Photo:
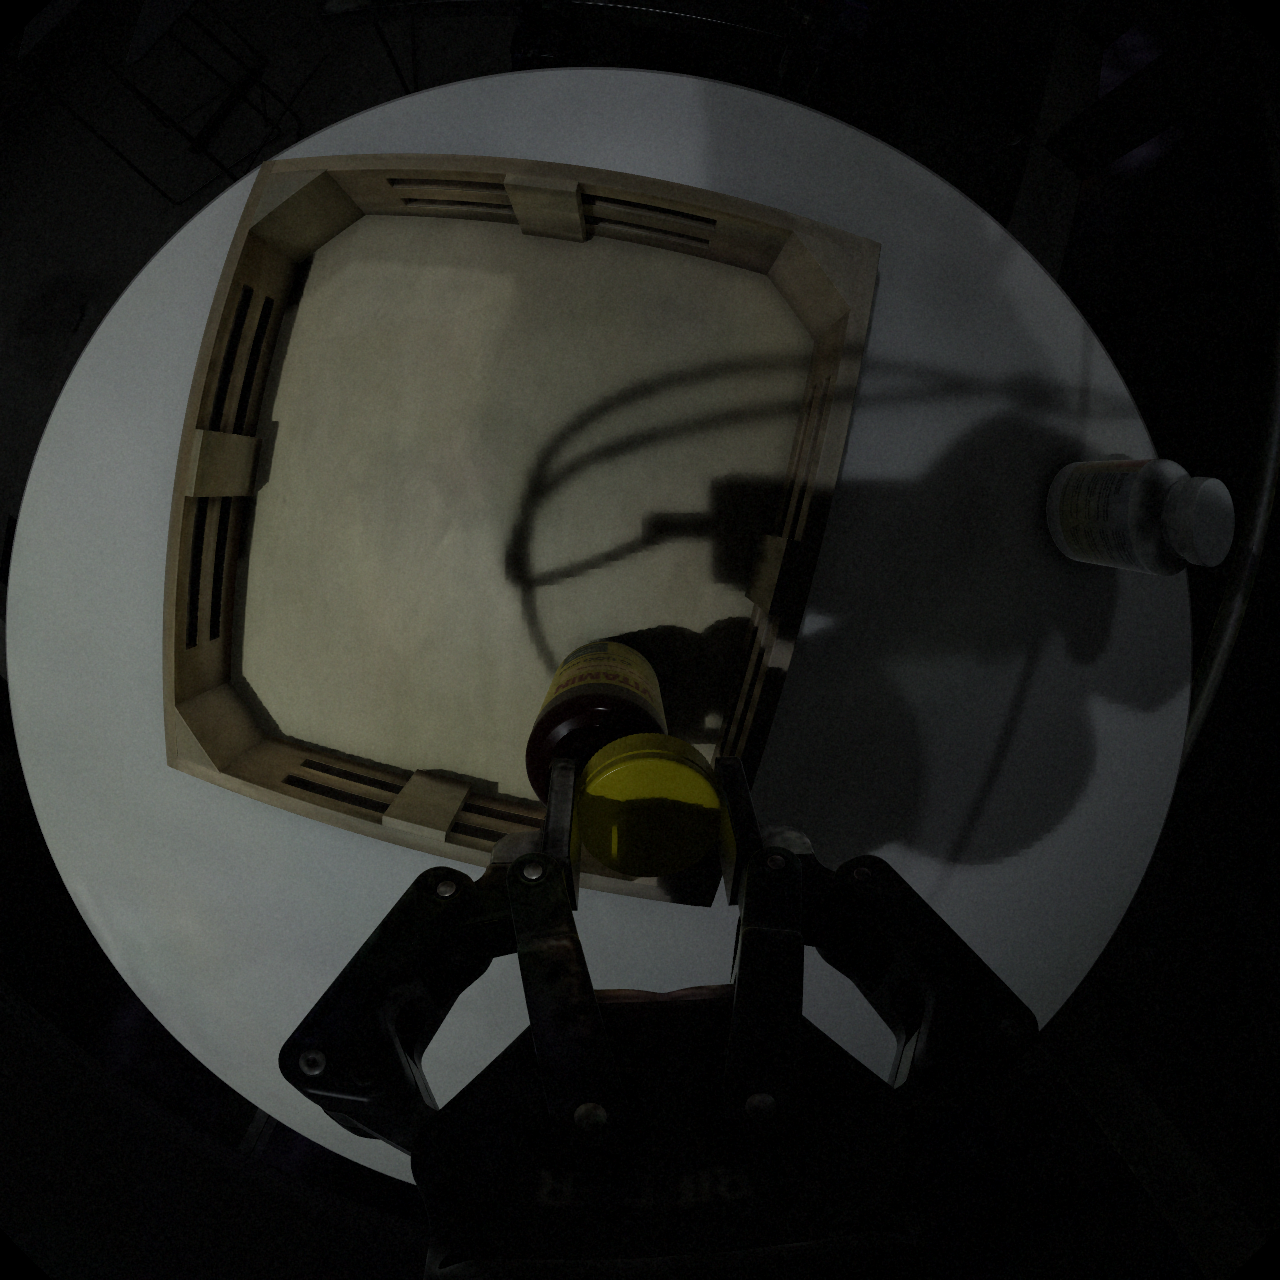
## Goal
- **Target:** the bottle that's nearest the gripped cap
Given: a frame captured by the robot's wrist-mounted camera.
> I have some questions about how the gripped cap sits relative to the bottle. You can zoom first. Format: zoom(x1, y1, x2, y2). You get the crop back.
zoom(450, 590, 750, 890)
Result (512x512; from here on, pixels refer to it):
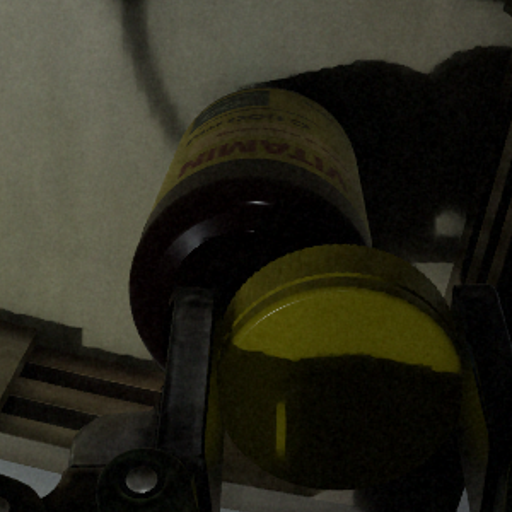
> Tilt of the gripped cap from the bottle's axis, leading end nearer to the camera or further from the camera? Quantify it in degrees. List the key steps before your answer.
If it were straight, the gripped cap would be seen about 27° from end-on
It's seen about 32° from end-on
Its rear end leans 32 - 27 = 5° further from the camera, so its leading end points nearer to the camera
=> 5° nearer
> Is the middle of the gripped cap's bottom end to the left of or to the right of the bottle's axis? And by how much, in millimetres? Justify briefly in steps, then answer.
Leading end at (337, 349), bottle at (248, 343)
Gap along the axis ≈ 14.6 mm
Pushed straight on, it lands at (334, 313)
Its miss has a component of 86.0 px to the right
Scale that way ≈ 5.51 px/mm
Offset = 86.0 / 5.51 = 15.6 mm
=> 15.6 mm right
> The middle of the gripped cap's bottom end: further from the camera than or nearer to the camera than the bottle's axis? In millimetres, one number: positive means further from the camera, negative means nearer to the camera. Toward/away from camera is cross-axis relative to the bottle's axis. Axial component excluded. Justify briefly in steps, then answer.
Leading end at (337, 349), bottle at (248, 343)
Gap along the axis ≈ 14.6 mm
Pushed straight on, it lands at (334, 313)
Its miss has a component of 32.1 px nearer to the camera
Scale that way ≈ 4.92 px/mm
Offset = 32.1 / 4.92 = 6.5 mm
=> -6.5
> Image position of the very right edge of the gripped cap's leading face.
(456, 349)
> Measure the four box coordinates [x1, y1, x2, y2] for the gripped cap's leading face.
[217, 242, 456, 444]
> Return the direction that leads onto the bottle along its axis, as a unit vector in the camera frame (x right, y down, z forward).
[-0.02, -0.21, 0.98]
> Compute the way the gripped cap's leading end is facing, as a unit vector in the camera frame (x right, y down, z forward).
[-0.02, -0.29, 0.96]
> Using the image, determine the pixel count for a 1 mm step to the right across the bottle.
5.5
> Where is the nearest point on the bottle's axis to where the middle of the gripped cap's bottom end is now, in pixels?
(244, 382)
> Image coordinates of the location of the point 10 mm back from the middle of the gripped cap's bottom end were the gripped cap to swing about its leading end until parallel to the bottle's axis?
(339, 378)
